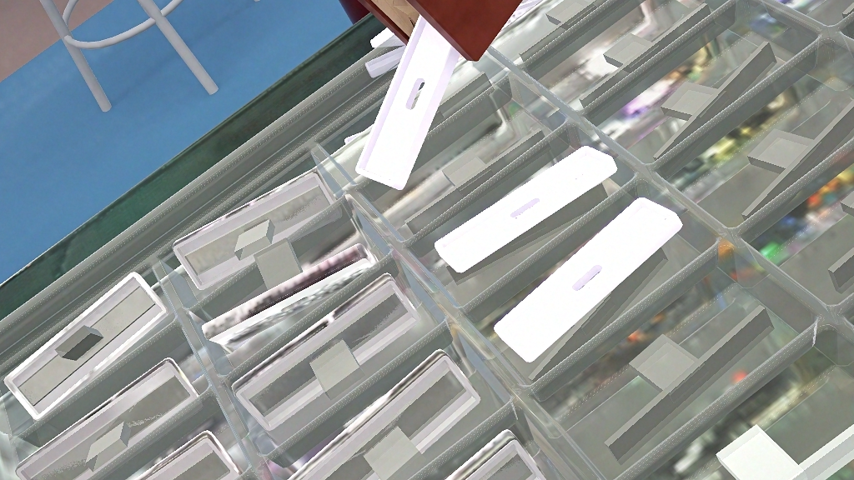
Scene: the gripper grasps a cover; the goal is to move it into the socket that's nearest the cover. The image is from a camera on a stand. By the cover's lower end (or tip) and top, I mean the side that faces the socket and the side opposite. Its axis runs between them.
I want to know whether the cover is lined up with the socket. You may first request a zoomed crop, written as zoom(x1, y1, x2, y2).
zoom(280, 0, 630, 350)
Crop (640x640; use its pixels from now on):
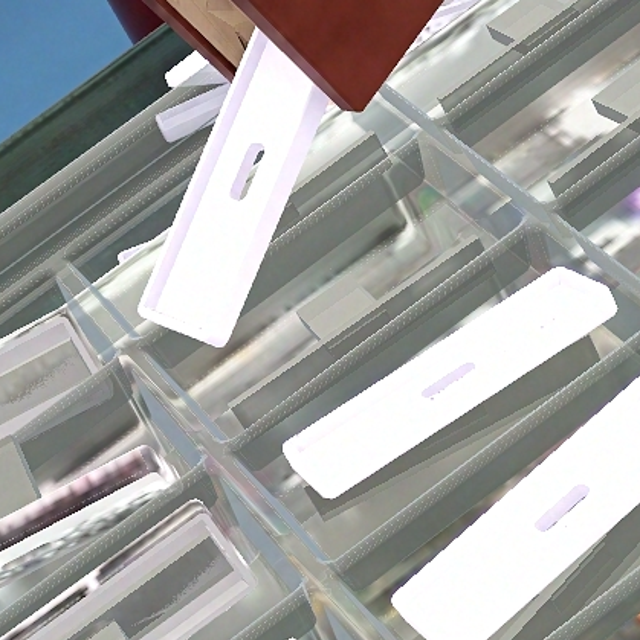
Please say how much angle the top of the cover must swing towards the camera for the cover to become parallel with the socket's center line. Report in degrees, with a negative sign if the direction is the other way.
-11
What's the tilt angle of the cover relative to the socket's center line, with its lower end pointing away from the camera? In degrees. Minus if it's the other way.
11
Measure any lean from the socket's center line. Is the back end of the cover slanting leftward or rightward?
It slants leftward.
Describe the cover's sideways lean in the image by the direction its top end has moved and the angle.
Left, 23°
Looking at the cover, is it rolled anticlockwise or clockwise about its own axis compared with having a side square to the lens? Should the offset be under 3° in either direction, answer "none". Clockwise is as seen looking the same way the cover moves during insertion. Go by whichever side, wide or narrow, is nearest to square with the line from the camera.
anticlockwise
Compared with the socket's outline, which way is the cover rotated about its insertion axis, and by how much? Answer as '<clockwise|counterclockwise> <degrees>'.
counterclockwise 18
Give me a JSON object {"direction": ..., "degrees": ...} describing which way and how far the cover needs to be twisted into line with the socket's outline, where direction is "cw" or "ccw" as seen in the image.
{"direction": "cw", "degrees": 18}
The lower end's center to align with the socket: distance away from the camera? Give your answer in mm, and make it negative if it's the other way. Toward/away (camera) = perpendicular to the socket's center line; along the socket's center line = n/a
1.8
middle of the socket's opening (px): [327, 283]
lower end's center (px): [257, 177]
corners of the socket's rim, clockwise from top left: [140, 347], [425, 137], [526, 216], [221, 443]
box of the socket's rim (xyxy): [140, 137, 526, 443]
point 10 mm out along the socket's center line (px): [293, 222]
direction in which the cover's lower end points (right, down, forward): [0.64, 0.26, 0.72]
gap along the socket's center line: 18.9 mm
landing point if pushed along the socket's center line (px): [325, 297]
